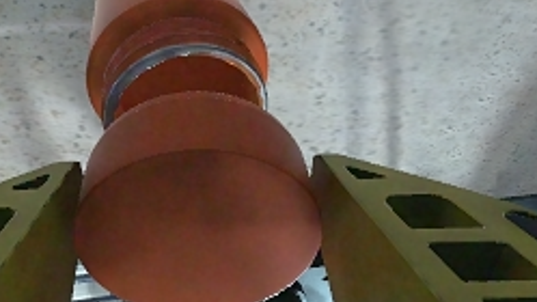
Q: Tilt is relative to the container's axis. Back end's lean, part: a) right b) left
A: b

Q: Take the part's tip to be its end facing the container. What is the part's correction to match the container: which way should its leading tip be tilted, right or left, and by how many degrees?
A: Left, 7.0 degrees

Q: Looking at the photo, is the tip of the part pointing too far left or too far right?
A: It's pointing too far right.

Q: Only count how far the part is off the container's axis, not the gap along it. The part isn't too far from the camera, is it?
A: Yes, it is.

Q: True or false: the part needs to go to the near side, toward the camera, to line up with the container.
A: True

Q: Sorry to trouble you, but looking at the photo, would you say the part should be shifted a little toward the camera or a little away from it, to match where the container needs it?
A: toward

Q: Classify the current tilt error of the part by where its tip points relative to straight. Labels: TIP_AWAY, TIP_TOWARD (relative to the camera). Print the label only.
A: TIP_AWAY

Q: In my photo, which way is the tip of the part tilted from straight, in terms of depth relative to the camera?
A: Away from the camera
